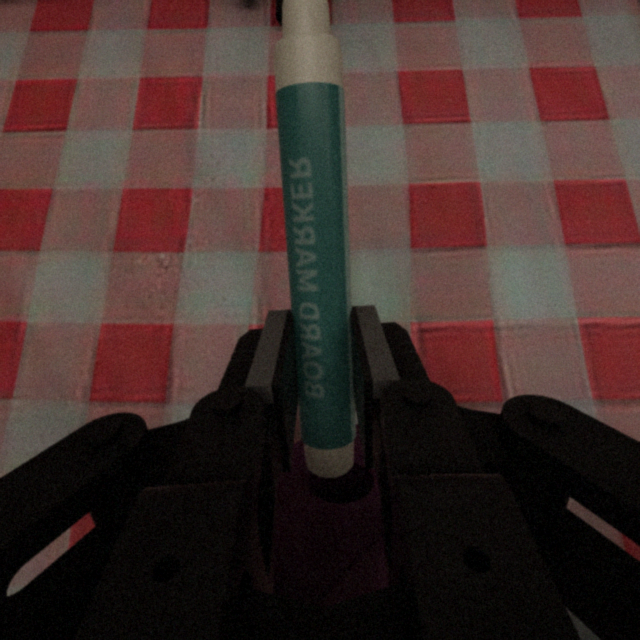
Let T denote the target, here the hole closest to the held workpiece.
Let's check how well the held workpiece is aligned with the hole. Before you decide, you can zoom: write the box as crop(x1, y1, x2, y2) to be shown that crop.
crop(120, 180, 450, 510)
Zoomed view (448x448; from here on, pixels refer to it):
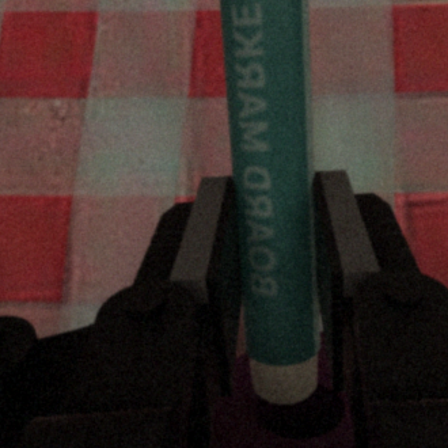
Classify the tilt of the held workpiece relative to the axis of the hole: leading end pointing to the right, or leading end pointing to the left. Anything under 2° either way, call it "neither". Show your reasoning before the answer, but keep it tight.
Leading end at (285, 386)
50 mm back along its center line: (272, 155)
If it were straight, that would be at (273, 154)
The difference has a component of 0.8 px to the left
At about 5.24 px/mm, that's 0.8 / 5.24 = 0.2 mm
Its back end leans asin(0.2 / 50) = 0° that way
Final answer: neither
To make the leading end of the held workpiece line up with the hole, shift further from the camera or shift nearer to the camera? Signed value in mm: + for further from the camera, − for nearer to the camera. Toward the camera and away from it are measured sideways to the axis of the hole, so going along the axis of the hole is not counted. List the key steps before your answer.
Leading end at (285, 386), hole at (300, 408)
Gap along the axis ≈ 2.0 mm
Pushed straight in, it lands at (285, 394)
Its miss has a component of 13.9 px further from the camera
Scale that way ≈ 2.92 px/mm
Offset = 13.9 / 2.92 = 4.8 mm
Final answer: -4.8
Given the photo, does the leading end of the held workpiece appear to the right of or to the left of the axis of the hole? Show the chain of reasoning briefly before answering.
Leading end at (285, 386), hole at (300, 408)
Gap along the axis ≈ 2.0 mm
Pushed straight in, it lands at (285, 394)
Its miss has a component of 13.9 px to the left
Scale that way ≈ 4.77 px/mm
Offset = 13.9 / 4.77 = 2.9 mm
Final answer: left
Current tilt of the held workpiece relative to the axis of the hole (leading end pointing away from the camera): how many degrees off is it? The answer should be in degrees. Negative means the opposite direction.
+1
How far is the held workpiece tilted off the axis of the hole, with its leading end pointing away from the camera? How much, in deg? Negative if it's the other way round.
+1
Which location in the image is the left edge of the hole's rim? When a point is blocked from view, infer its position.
(255, 409)
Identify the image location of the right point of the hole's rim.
(345, 406)
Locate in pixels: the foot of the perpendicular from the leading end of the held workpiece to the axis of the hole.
(299, 399)
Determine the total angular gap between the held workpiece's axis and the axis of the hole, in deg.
1°
